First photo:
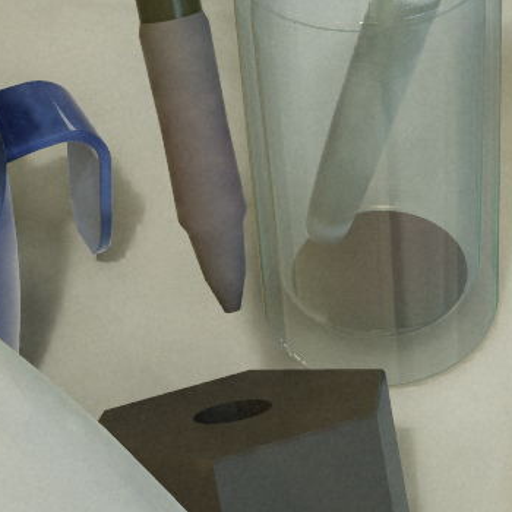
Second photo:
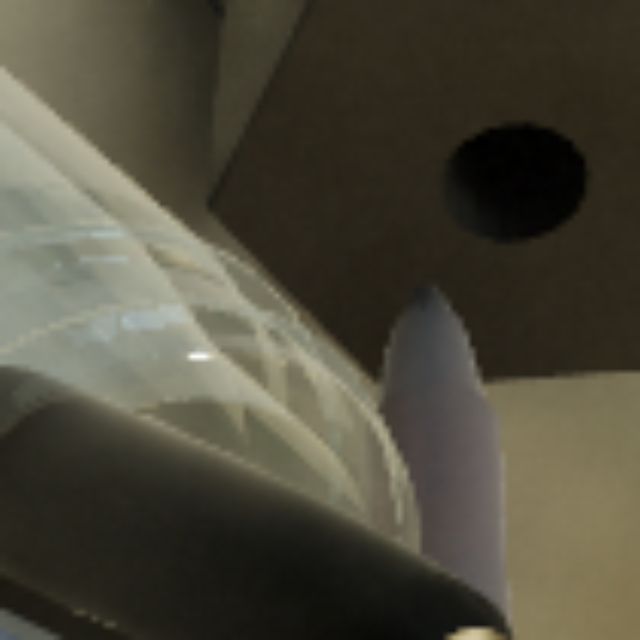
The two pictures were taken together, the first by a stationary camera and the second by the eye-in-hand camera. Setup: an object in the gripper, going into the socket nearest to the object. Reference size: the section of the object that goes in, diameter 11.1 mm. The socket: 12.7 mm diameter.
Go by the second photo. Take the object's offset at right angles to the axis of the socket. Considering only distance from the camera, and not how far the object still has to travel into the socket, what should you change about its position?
Move it farther from the camera
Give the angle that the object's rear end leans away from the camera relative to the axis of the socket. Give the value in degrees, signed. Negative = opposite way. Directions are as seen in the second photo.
1
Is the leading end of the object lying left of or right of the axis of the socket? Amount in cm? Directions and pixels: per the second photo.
Left, 0.73 cm
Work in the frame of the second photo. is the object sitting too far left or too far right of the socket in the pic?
too far left
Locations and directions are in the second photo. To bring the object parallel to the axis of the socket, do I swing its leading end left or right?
Right
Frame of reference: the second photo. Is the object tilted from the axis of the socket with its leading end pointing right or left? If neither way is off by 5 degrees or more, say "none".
none
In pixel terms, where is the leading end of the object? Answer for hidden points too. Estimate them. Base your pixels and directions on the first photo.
(232, 310)
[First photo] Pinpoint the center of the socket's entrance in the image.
(232, 411)
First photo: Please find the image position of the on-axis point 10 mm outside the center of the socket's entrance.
(221, 350)
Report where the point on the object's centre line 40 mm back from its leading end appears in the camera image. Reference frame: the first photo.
(181, 66)
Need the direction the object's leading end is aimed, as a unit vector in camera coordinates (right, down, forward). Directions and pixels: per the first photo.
[0.20, 0.94, 0.27]
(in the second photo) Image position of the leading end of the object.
(425, 294)
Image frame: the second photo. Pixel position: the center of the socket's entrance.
(513, 184)
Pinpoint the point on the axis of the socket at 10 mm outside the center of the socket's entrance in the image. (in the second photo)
(513, 265)
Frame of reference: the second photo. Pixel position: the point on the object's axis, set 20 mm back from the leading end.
(434, 473)
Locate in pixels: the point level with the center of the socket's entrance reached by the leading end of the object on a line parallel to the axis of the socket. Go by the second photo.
(429, 174)
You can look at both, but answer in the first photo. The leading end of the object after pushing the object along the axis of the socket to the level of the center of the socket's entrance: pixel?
(248, 397)
